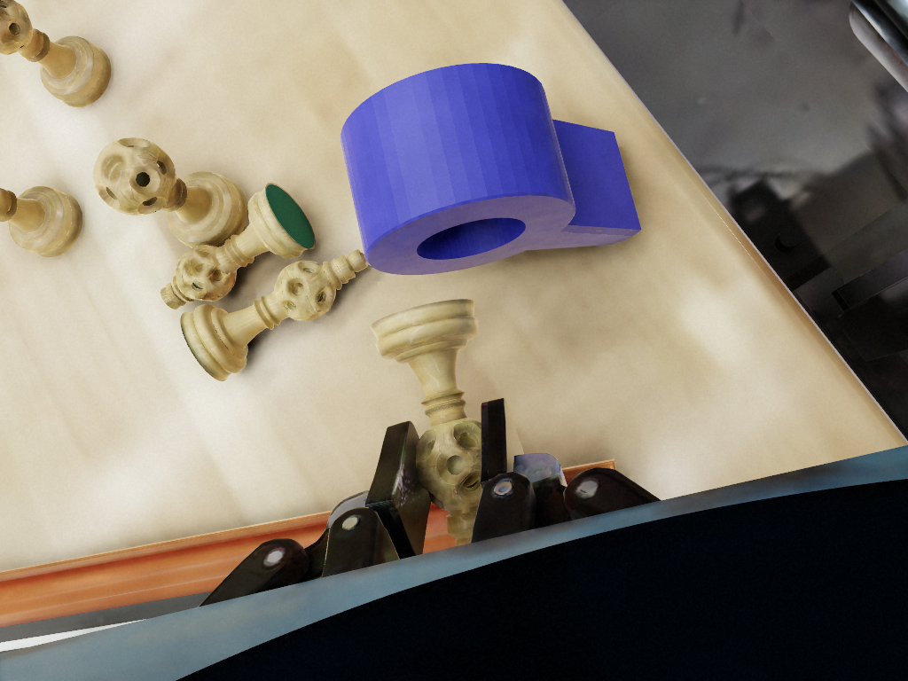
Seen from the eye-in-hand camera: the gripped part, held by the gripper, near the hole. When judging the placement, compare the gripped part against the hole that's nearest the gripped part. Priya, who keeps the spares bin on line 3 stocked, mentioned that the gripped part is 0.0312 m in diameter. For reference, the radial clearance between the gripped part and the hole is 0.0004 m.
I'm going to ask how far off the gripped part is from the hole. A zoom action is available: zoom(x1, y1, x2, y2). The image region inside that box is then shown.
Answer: zoom(160, 190, 580, 610)
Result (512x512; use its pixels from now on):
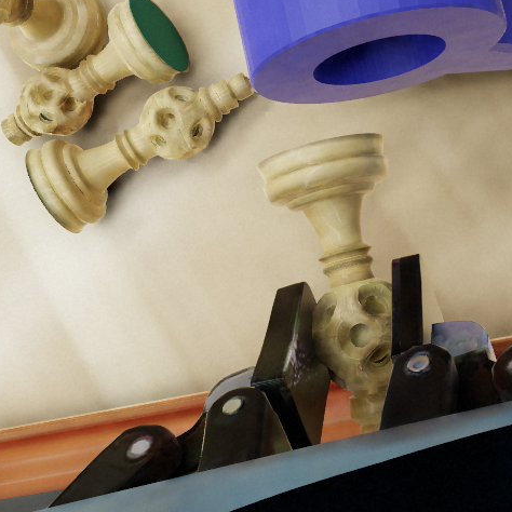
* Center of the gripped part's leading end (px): (320, 153)
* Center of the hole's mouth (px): (379, 61)
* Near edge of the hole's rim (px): (377, 39)
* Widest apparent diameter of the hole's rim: 136 px
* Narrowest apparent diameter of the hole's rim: 40 px
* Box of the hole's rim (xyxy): [313, 34, 445, 85]
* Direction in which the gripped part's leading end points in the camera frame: [-0.24, -0.96, 0.13]
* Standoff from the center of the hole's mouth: 17.1 mm
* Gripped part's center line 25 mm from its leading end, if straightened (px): (342, 254)
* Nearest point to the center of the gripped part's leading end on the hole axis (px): (395, 130)
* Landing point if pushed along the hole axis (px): (305, 85)
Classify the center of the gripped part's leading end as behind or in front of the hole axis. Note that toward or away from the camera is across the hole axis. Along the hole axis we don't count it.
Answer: Behind
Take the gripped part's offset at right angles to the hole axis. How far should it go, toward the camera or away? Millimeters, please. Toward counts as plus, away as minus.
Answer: +5.8 mm
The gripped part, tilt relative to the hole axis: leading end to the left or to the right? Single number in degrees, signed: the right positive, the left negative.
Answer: -1
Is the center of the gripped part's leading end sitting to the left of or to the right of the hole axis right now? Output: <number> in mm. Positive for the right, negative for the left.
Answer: -18.6
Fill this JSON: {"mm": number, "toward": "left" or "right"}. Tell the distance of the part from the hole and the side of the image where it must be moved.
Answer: {"mm": 18.6, "toward": "right"}
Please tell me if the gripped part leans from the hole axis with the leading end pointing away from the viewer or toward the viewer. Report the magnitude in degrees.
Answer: 2 degrees toward
